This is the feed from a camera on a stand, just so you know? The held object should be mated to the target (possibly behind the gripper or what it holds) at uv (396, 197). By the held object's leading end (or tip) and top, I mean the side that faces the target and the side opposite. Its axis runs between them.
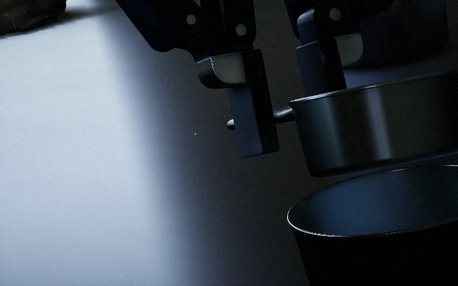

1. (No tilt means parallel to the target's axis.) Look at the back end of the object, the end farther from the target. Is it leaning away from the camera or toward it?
Away
